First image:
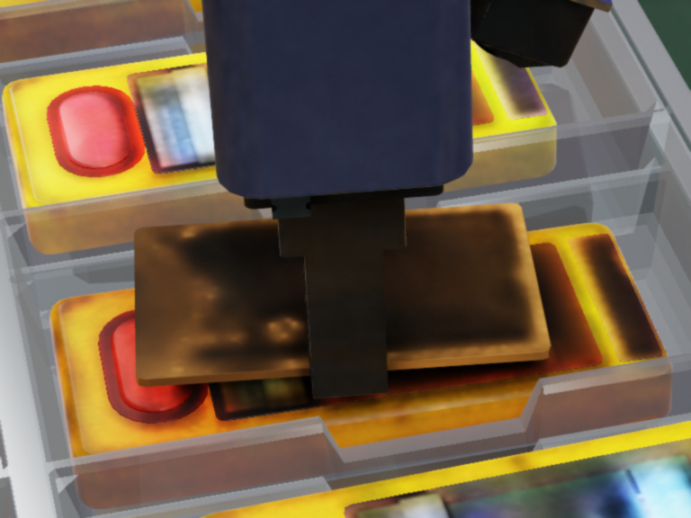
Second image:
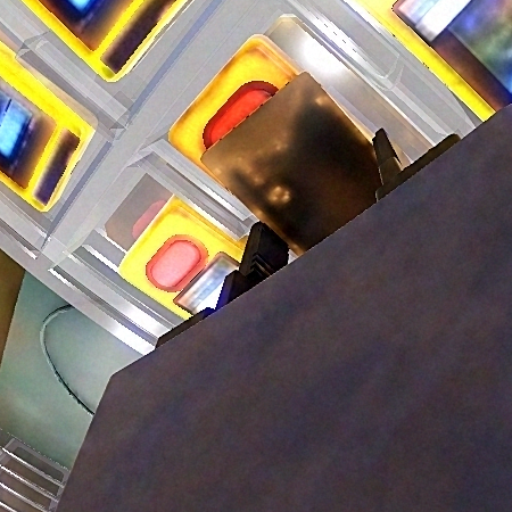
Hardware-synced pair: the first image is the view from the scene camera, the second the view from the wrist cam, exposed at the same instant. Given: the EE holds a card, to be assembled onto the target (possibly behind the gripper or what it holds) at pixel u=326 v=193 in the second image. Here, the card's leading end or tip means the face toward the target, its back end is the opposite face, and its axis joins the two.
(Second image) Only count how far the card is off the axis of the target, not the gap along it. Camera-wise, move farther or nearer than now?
Farther
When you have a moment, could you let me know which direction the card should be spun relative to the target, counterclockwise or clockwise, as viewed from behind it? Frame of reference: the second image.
Counterclockwise
